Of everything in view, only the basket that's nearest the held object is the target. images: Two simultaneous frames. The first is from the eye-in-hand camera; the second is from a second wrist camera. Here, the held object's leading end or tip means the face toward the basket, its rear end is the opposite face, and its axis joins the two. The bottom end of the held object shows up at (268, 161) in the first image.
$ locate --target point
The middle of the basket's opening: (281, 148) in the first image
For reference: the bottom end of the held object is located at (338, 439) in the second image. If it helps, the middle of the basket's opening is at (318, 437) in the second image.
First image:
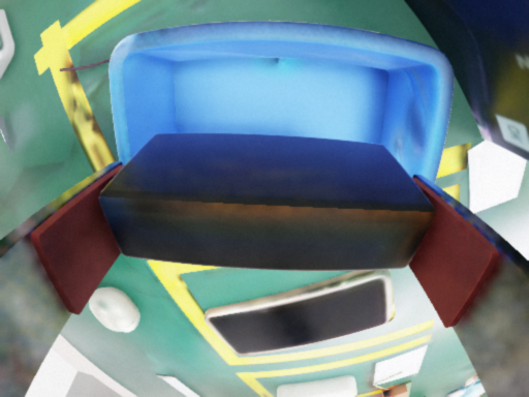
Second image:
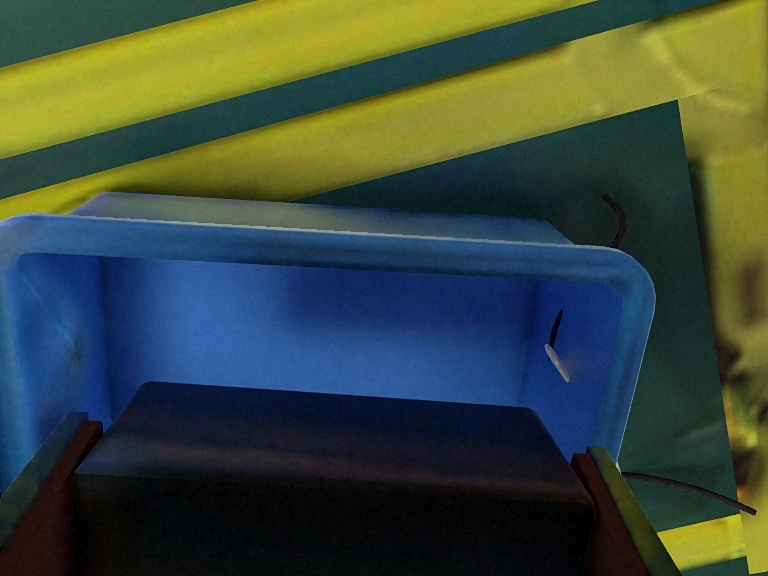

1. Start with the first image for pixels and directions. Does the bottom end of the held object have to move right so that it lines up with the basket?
yes

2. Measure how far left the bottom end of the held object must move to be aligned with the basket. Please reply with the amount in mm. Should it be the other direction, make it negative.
-4.5

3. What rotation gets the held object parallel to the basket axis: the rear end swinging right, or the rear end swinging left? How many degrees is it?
left, 1°

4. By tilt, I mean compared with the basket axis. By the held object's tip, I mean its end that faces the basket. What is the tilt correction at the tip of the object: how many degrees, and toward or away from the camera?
9° away from the camera

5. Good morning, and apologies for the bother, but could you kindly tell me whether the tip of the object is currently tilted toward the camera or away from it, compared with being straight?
Toward

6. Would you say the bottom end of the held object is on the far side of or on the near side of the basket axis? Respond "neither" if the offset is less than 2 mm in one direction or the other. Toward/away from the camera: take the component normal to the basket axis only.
far side

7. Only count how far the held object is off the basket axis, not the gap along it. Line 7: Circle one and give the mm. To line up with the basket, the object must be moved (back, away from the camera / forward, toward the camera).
Forward, toward the camera, 3.7 mm
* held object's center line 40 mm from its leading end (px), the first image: (266, 236)
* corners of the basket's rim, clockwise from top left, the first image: (119, 51), (445, 65), (406, 241), (144, 230)
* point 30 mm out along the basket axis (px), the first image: (282, 177)
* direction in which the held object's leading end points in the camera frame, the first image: [0.03, -0.58, 0.81]
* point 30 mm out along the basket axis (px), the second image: (315, 524)
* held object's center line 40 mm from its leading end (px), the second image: (336, 542)
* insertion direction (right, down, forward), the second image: [-0.07, -0.38, 0.92]
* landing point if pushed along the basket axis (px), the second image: (338, 424)
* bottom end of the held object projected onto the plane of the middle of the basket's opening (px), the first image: (269, 157)
